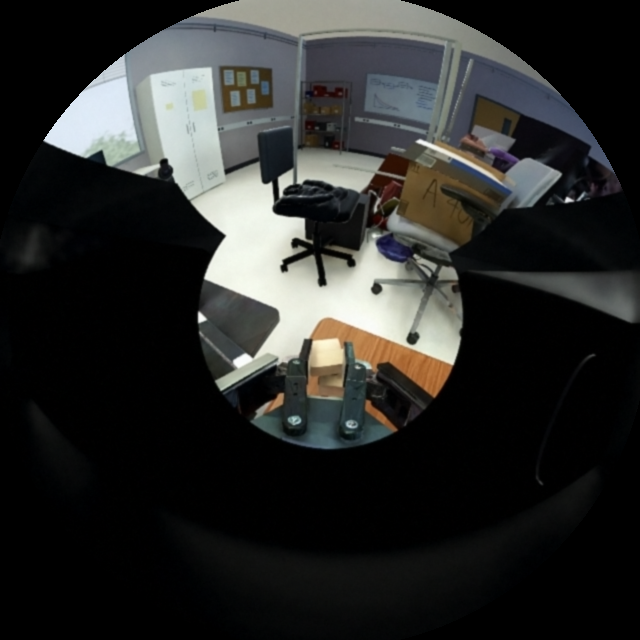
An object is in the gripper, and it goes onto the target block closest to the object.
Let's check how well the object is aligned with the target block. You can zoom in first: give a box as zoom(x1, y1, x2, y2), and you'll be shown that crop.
zoom(270, 300, 380, 410)
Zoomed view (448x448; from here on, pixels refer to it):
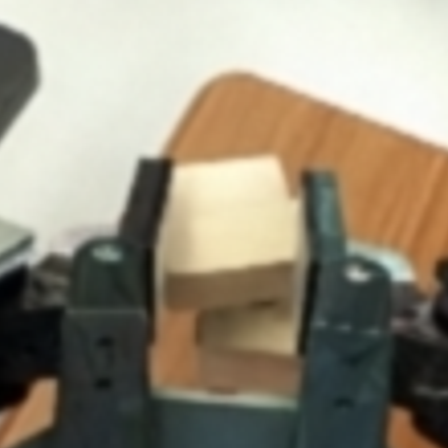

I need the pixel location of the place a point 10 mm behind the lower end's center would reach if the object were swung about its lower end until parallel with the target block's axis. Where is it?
(222, 231)

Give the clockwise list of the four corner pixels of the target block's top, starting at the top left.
(205, 226), (329, 236), (326, 356), (193, 346)

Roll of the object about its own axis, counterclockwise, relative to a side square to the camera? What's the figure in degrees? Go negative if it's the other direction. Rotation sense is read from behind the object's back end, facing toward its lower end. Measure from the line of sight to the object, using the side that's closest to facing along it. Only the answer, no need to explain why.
+15

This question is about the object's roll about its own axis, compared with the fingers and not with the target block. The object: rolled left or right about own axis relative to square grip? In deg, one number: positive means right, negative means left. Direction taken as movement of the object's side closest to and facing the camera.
+15

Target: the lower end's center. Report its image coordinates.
(221, 252)

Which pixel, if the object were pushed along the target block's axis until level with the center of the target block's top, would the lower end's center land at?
(219, 271)

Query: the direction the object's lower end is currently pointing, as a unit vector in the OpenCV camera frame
[-0.03, 0.73, 0.68]

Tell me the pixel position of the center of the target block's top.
(264, 289)

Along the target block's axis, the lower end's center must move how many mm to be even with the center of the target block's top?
9.6 mm

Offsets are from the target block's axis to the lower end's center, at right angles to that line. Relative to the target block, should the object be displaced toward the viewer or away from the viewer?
Toward the viewer

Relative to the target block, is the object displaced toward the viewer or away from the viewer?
Away from the viewer

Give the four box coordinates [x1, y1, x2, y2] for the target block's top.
[193, 226, 329, 356]

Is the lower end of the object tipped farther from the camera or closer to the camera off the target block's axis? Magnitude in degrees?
10° closer

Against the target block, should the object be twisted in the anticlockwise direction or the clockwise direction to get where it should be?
clockwise

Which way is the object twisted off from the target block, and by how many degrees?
Counterclockwise, 15°
